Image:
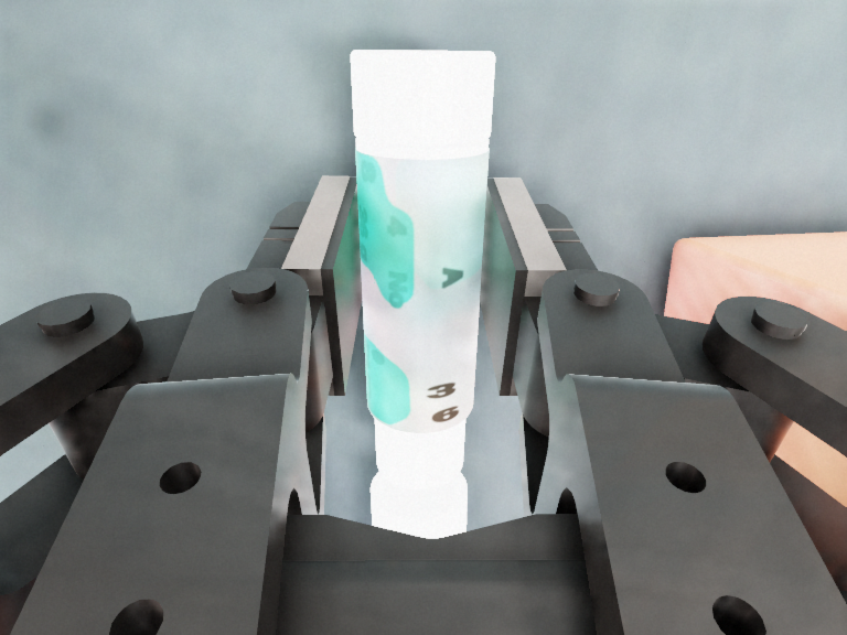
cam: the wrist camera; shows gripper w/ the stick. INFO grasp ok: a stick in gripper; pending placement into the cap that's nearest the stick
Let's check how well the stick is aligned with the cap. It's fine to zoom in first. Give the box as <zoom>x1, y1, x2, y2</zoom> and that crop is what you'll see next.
<zoom>110, 125, 620, 635</zoom>
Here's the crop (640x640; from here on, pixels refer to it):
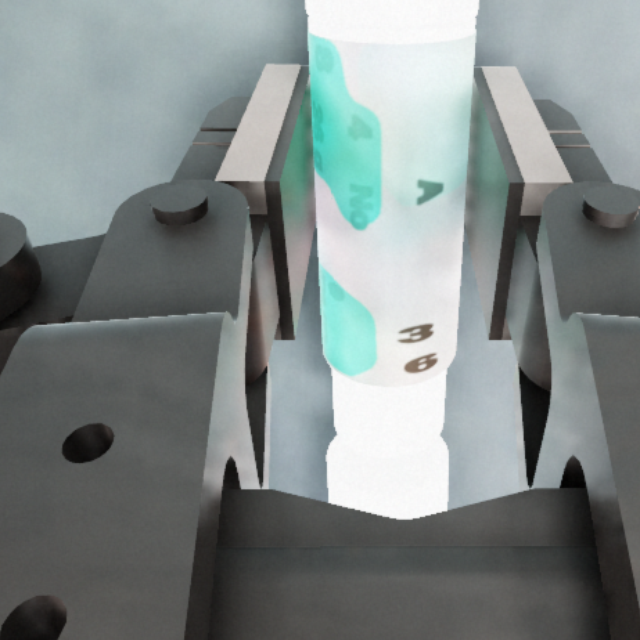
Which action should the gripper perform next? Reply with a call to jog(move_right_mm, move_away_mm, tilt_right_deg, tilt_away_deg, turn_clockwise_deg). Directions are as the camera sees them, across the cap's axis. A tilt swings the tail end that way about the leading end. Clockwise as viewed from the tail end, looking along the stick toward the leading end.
jog(-0.3, 2.2, -1, 7, 0)
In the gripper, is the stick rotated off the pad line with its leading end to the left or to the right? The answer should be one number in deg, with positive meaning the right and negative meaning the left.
0
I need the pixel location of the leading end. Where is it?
(388, 418)
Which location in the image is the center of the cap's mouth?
(387, 452)
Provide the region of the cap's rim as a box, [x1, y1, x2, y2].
[334, 421, 440, 488]
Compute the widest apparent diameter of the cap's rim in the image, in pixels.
106
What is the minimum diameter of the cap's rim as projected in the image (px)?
67
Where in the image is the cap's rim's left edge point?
(334, 453)
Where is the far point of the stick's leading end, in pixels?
(388, 383)
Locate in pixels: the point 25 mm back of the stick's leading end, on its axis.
(389, 304)
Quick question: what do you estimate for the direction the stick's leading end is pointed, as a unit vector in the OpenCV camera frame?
[-0.01, 0.89, 0.45]
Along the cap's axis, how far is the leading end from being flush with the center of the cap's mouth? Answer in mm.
9.2 mm
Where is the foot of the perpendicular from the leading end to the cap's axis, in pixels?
(386, 411)
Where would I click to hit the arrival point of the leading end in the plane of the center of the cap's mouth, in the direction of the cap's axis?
(389, 459)
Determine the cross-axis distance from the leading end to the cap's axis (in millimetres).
2.3
